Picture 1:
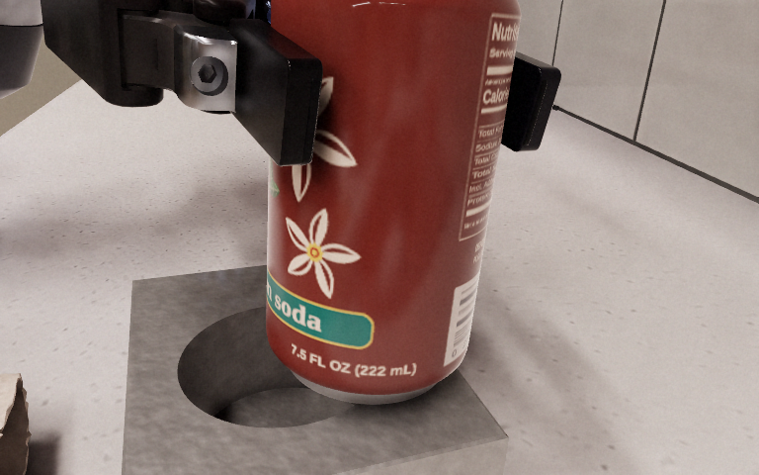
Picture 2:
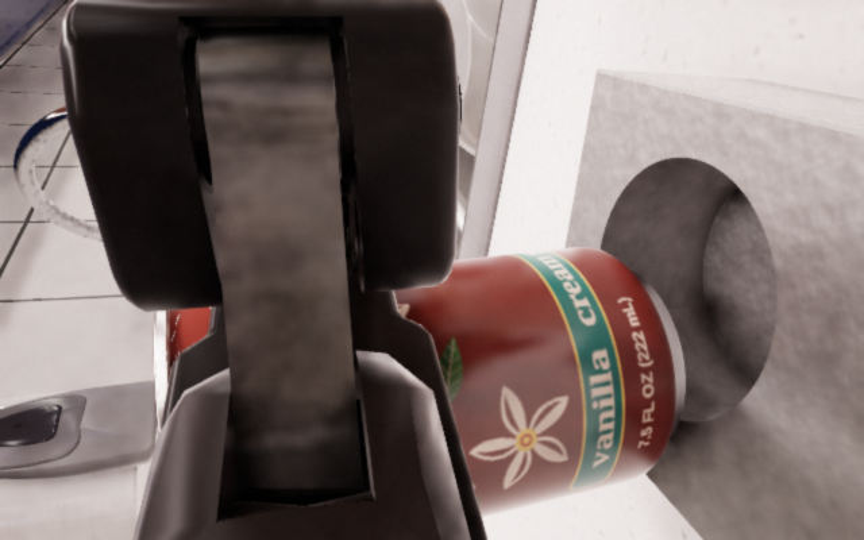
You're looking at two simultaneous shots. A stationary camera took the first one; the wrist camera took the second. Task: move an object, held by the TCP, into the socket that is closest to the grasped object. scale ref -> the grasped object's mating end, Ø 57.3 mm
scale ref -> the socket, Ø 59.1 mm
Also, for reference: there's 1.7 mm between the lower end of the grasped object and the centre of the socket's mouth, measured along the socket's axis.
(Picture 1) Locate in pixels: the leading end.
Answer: (365, 355)
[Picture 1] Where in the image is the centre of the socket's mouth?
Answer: (283, 356)
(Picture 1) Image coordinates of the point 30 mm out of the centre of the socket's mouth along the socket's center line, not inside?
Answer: (280, 265)
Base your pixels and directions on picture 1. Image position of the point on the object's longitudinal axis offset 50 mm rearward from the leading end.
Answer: (380, 191)
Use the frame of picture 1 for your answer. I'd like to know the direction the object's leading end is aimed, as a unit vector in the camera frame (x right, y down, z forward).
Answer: [-0.08, 0.93, 0.37]
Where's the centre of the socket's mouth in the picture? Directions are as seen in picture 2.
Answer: (670, 289)
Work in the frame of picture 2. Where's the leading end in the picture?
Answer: (623, 356)
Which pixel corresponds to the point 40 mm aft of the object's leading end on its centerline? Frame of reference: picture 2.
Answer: (476, 382)
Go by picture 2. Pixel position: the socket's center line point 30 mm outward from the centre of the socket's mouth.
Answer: (552, 296)
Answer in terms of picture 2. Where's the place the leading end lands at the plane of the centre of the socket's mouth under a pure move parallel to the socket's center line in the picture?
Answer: (629, 356)
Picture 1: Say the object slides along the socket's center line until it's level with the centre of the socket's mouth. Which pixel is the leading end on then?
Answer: (365, 360)
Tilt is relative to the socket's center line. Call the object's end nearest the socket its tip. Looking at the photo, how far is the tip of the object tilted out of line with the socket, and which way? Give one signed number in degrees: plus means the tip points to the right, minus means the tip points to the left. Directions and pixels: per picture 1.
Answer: -3°
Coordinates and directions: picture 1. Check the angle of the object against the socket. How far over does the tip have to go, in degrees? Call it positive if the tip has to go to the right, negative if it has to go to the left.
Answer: +3°
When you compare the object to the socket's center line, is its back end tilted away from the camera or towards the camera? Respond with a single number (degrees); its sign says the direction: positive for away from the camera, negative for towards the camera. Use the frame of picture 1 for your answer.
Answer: 2
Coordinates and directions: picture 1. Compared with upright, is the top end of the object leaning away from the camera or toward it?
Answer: away
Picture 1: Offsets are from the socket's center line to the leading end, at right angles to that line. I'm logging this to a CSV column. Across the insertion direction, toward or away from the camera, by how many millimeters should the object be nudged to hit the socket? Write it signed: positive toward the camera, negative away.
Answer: -2.4
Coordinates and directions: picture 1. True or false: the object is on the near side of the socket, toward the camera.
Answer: True
